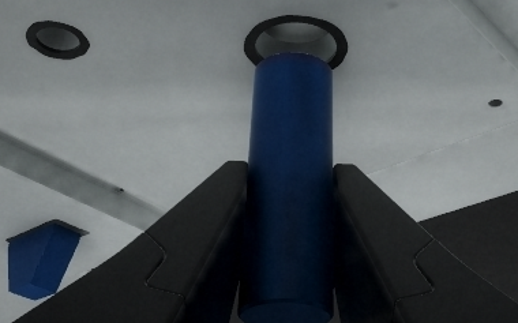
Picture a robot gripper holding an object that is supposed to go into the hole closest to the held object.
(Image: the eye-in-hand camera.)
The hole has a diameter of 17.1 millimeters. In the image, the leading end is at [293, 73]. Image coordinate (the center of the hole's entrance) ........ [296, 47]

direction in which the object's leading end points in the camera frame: [-0.01, -0.79, 0.61]
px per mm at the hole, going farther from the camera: 2.9
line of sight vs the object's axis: 56°
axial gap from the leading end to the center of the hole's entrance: 0.64 cm
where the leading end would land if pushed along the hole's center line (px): [294, 48]

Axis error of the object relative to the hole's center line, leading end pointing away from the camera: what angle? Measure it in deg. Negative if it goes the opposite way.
-1

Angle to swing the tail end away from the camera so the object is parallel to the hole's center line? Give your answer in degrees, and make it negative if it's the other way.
-1
